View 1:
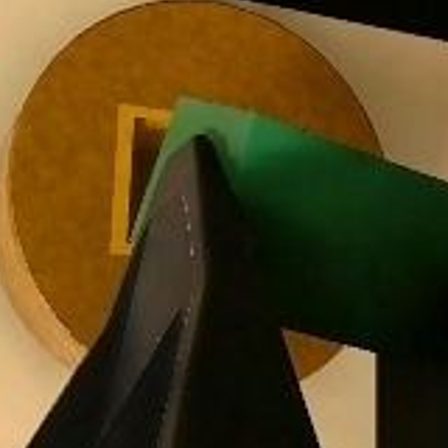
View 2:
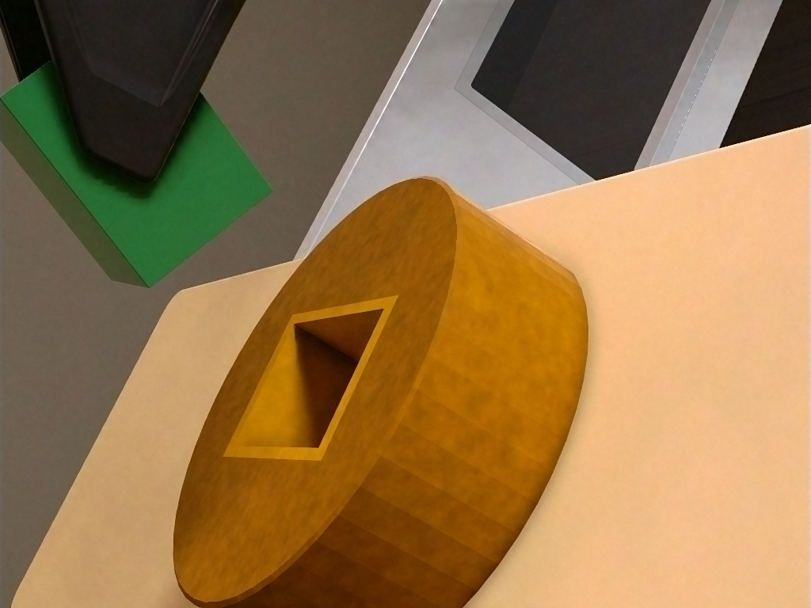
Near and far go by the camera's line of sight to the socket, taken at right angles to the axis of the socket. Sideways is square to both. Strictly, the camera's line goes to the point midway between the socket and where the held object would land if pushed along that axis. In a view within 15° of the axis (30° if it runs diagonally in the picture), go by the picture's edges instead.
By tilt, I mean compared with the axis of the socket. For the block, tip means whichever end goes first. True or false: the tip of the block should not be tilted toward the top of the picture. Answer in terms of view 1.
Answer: True
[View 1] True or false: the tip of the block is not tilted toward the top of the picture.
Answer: False
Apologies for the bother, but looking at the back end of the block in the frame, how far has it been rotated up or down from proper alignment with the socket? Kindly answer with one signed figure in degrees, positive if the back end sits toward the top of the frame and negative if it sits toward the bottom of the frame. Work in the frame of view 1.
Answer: -17.7°
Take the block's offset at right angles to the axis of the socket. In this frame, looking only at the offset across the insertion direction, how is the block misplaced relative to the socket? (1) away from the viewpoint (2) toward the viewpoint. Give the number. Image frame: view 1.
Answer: 2
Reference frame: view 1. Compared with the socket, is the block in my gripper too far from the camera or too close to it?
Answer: It's too close to the camera.
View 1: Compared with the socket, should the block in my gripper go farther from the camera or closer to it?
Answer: It should go farther from the camera.
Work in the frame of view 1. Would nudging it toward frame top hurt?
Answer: No
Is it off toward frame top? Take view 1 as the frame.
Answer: No
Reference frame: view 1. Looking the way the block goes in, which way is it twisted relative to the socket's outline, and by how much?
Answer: Clockwise, 10.7°
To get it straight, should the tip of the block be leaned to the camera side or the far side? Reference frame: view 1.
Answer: Lean it 12.9° to the camera side.
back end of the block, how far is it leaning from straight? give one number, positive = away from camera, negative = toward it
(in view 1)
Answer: -12.9°
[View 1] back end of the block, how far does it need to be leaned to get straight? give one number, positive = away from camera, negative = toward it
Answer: +12.9°
